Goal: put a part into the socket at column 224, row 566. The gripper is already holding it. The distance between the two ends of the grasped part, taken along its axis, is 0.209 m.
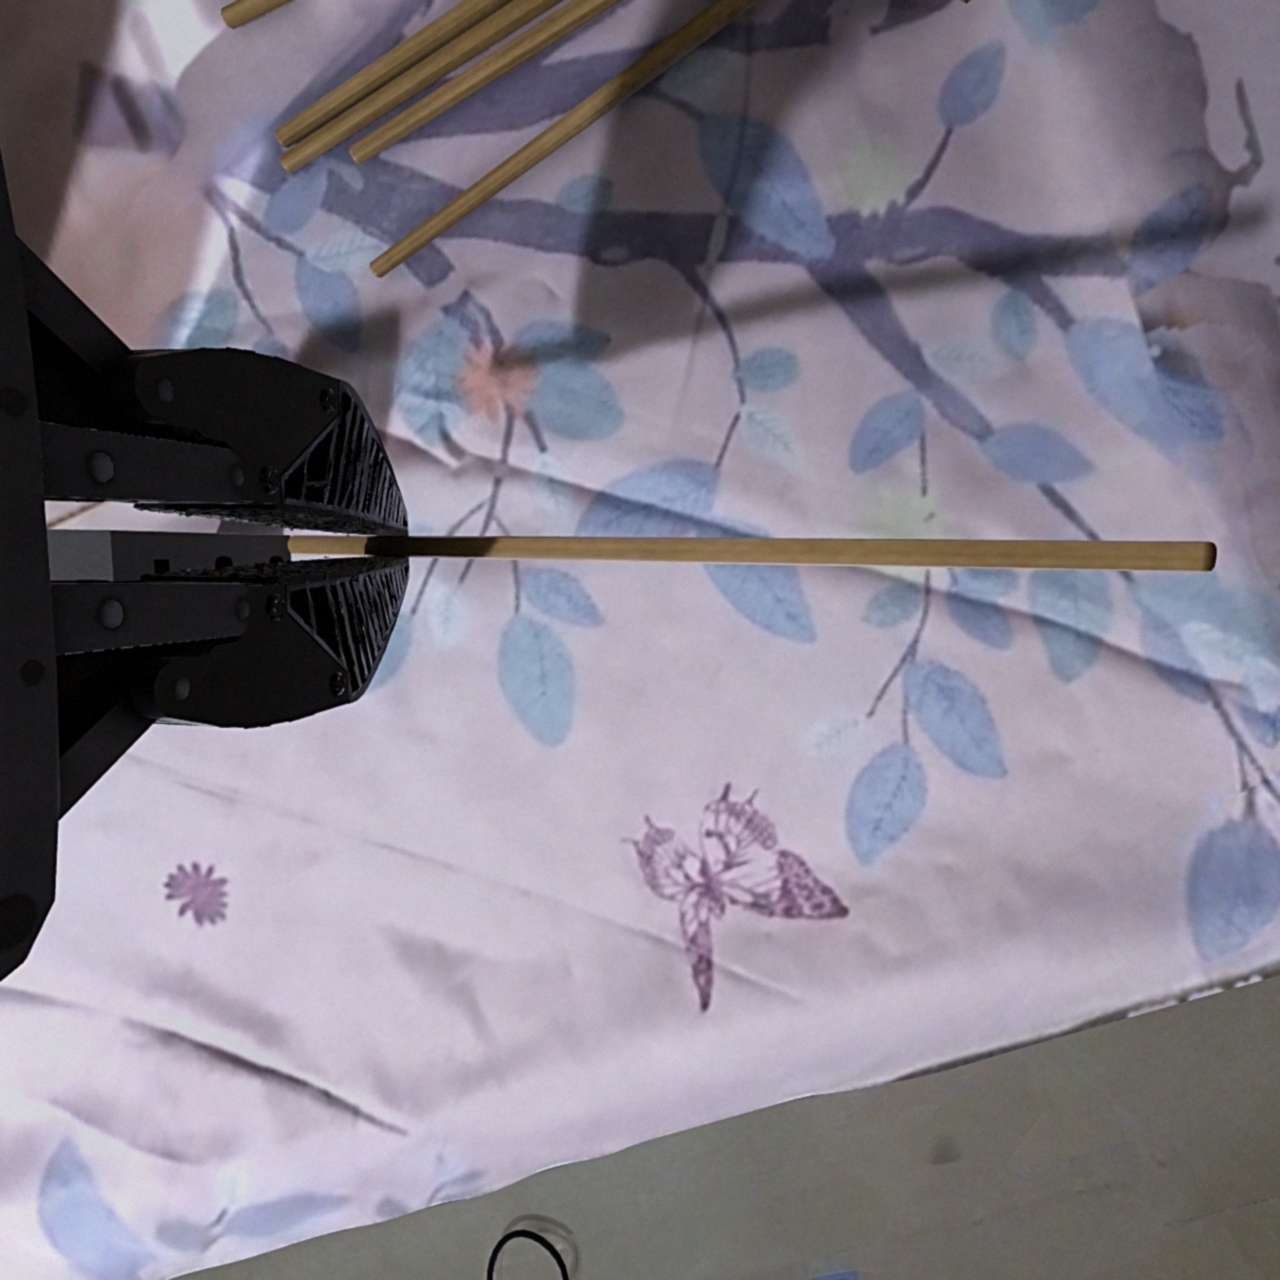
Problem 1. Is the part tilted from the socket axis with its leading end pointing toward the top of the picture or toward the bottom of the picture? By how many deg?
0°

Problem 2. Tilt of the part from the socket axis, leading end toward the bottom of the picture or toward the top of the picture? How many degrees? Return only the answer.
0°

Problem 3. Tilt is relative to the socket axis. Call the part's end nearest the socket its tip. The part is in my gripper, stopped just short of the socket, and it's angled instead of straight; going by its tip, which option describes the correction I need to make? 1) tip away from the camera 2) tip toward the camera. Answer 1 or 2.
1

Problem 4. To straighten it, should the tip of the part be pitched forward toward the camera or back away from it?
The tip should be pitched back away from the camera.

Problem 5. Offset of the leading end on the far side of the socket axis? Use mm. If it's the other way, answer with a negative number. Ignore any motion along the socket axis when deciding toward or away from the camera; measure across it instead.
-6.5

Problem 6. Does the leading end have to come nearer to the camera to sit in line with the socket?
no
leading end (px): [292, 545]
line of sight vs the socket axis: 43°
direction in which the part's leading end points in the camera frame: [-0.96, -0.04, 0.27]
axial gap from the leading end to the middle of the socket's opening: 30.9 mm
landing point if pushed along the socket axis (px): [203, 543]
